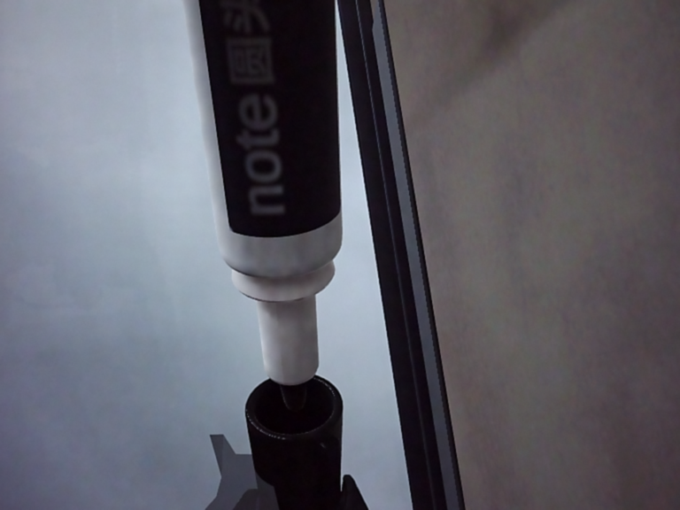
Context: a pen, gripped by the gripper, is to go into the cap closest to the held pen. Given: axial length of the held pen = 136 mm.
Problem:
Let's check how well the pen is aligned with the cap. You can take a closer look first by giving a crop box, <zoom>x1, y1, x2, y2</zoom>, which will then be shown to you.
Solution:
<zoom>200, 240, 470, 510</zoom>
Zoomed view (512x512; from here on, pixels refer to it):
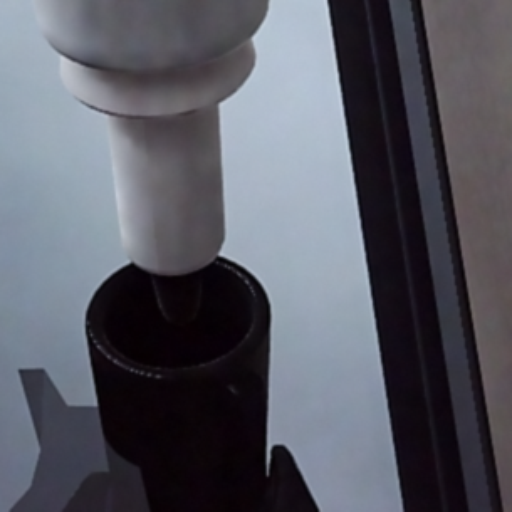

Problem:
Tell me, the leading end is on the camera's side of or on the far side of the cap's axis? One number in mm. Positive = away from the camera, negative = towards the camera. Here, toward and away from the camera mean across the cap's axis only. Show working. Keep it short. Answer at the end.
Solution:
Leading end at (181, 320), cap at (178, 309)
Gap along the axis ≈ 1.6 mm
Pushed straight in, it lands at (182, 336)
Its miss has a component of 26.8 px towards the camera
Scale that way ≈ 9.27 px/mm
Offset = 26.8 / 9.27 = 2.9 mm
So: -2.9

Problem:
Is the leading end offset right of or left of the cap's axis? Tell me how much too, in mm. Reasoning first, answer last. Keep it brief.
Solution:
Leading end at (181, 320), cap at (178, 309)
Gap along the axis ≈ 1.6 mm
Pushed straight in, it lands at (182, 336)
Its miss has a component of 2.7 px right
Scale that way ≈ 13.21 px/mm
Offset = 2.7 / 13.21 = 0.2 mm
So: right, 0.2 mm

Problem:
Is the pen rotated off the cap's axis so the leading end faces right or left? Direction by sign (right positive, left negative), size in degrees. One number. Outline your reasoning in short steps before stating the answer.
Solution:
Leading end at (181, 320)
20 mm back along its center line: (161, 97)
If it were straight, that would be at (169, 96)
The difference has a component of 7.6 px left
At about 15.11 px/mm, that's 7.6 / 15.11 = 0.5 mm
Its rear end leans asin(0.5 / 20) = 1° that way, so its leading end points right
So: +1

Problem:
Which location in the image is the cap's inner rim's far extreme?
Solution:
(175, 259)

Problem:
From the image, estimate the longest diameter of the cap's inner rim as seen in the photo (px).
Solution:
152 px

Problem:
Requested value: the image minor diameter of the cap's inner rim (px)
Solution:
105 px

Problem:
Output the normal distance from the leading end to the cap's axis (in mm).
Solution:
2.9 mm
